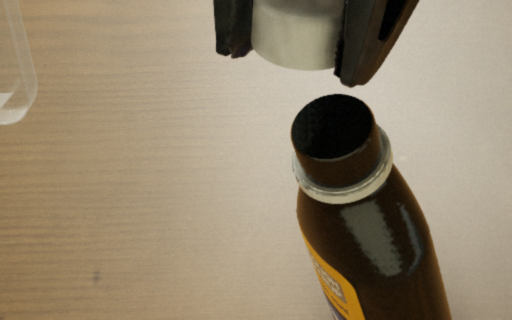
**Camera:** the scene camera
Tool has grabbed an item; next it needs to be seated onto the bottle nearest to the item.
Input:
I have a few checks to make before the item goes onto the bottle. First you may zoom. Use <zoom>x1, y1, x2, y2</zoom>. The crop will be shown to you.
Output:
<zoom>190, 0, 420, 230</zoom>
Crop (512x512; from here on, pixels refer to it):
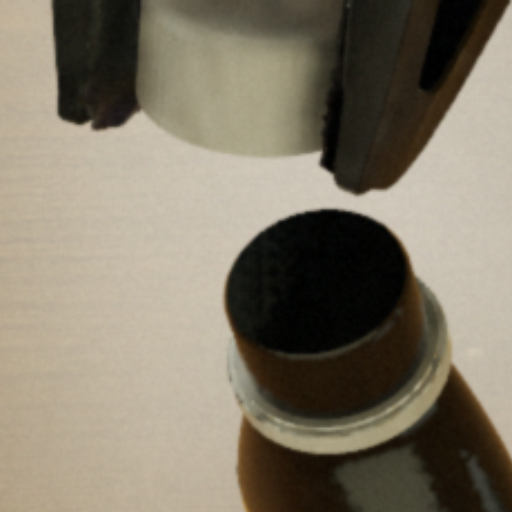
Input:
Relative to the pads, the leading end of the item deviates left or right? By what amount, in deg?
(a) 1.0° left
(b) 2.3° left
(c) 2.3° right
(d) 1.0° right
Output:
b
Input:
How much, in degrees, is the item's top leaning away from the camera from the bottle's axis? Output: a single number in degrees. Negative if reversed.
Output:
16.5
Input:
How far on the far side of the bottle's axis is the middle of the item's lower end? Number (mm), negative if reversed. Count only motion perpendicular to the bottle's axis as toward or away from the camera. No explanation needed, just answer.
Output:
0.3
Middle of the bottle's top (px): [316, 281]
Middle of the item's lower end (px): [258, 95]
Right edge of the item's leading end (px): [379, 90]
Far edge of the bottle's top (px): [293, 210]
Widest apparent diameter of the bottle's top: 192 px
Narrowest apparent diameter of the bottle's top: 148 px
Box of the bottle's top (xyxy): [221, 205, 411, 358]
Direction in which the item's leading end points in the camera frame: [-0.03, 0.83, 0.55]
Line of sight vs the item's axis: 60.0°
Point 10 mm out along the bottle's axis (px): [301, 234]
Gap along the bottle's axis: 37.6 mm
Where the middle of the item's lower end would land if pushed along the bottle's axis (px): [316, 279]
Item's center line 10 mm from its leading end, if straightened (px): [242, 43]
